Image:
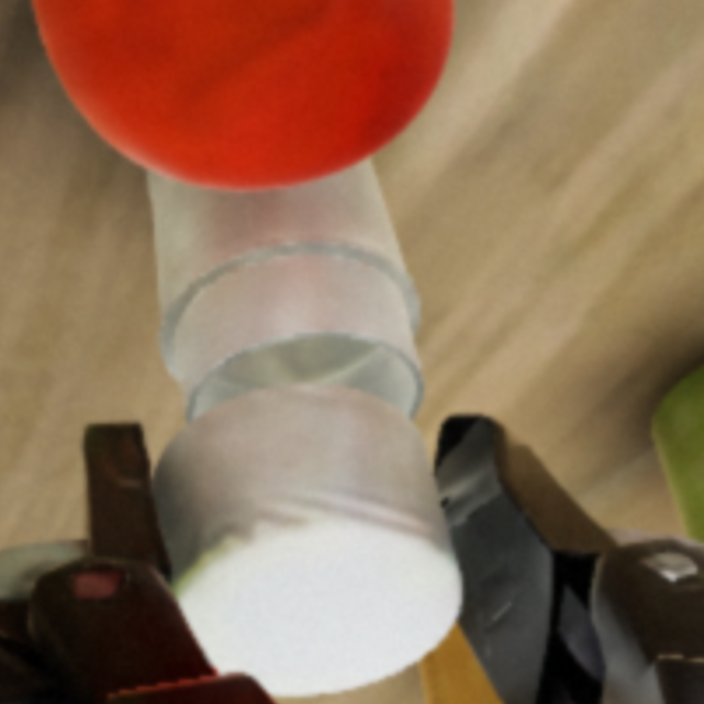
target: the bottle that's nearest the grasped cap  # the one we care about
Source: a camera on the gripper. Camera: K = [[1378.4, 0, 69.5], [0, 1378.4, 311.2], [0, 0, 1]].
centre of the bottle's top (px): (304, 409)
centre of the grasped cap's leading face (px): (288, 479)
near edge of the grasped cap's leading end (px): (270, 385)
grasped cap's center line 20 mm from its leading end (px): (316, 621)
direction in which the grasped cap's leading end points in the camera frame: [-0.04, -0.68, 0.73]
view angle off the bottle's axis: 54°
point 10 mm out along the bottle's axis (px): (316, 476)
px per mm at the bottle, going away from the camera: 4.8

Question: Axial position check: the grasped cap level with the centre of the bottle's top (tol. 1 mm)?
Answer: no
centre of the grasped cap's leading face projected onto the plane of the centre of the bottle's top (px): (277, 414)

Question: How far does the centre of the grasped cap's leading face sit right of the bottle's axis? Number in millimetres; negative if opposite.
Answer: -3

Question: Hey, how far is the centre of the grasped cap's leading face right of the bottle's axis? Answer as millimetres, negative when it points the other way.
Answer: -3

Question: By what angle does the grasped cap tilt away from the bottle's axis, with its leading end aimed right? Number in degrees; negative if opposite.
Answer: -2

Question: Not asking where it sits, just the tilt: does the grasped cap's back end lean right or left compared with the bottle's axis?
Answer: right

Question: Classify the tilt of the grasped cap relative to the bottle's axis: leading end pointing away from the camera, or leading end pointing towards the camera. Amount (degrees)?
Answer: away, 6°

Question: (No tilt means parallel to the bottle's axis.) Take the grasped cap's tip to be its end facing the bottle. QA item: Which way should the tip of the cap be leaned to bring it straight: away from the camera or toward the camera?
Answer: The tip should be leaned 6° toward the camera.
